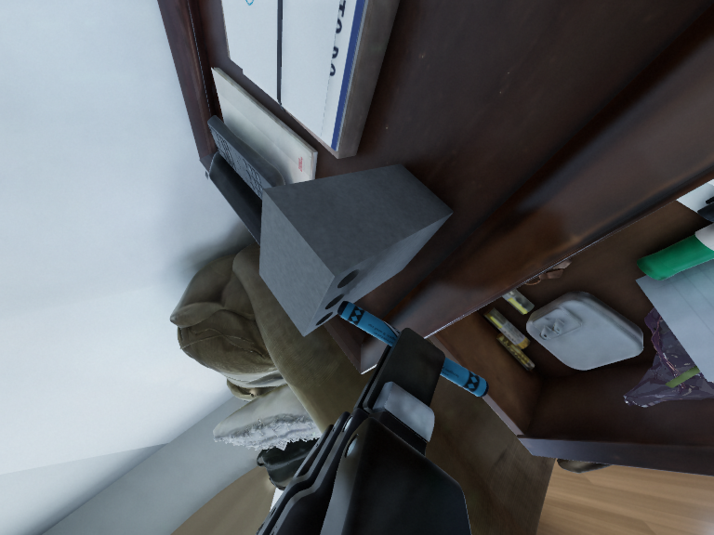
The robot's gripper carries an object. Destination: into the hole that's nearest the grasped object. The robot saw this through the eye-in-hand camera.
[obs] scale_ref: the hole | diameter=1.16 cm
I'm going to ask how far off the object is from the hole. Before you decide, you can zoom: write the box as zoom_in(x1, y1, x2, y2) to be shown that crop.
zoom_in(310, 280, 410, 380)
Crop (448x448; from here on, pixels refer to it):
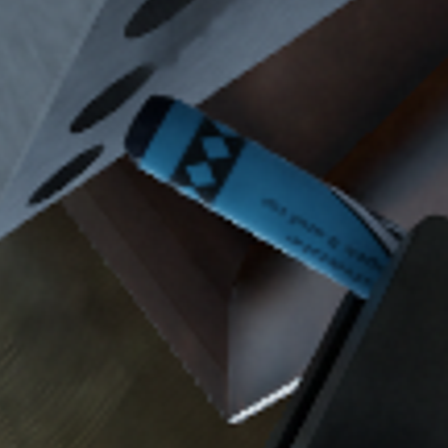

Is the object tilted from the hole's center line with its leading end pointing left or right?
left

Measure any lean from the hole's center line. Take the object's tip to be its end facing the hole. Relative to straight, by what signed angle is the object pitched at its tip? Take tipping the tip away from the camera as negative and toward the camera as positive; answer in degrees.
+8°

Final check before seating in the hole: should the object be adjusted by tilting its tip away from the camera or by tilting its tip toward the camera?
It should be adjusted by tilting its tip 8° away from the camera.

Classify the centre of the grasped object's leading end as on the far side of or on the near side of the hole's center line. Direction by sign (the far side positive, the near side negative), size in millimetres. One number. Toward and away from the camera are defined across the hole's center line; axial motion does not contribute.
2
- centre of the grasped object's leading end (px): [133, 117]
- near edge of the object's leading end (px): [133, 114]
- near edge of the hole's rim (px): [105, 88]
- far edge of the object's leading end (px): [133, 120]
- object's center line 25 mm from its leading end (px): [337, 235]
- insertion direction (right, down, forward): [-0.63, -0.73, 0.26]
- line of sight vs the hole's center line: 78 degrees
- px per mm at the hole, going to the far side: 2.0
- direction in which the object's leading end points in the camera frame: [-0.87, -0.49, 0.06]
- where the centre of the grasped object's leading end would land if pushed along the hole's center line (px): [118, 99]
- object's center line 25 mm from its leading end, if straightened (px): [284, 309]
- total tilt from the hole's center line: 23 degrees
